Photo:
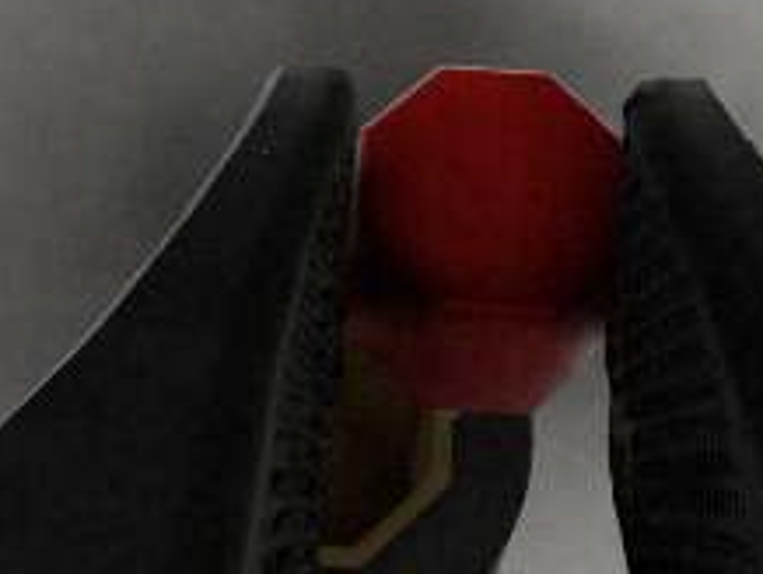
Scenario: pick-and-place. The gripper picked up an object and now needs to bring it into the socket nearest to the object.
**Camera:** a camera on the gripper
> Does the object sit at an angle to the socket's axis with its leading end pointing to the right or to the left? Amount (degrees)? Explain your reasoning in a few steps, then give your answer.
Leading end at (447,406)
30 mm back along its center line: (490,216)
If it were straight, that would be at (499,213)
The difference has a component of 8.0 px to the left
At about 16.15 px/mm, that's 8.0 / 16.15 = 0.5 mm
Its back end leans asin(0.5 / 30) = 1° that way, so its leading end points to the right
Answer: Right, 1°
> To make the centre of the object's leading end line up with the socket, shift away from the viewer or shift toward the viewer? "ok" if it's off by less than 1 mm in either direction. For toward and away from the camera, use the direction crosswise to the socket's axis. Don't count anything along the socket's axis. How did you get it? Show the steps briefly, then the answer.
Leading end at (447,406), socket at (306,411)
Gap along the axis ≈ 14.5 mm
Pushed straight in, it lands at (427,478)
Its miss has a component of 38.8 px toward the viewer
Scale that way ≈ 12.26 px/mm
Offset = 38.8 / 12.26 = 3.2 mm
Answer: Away
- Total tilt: 1°
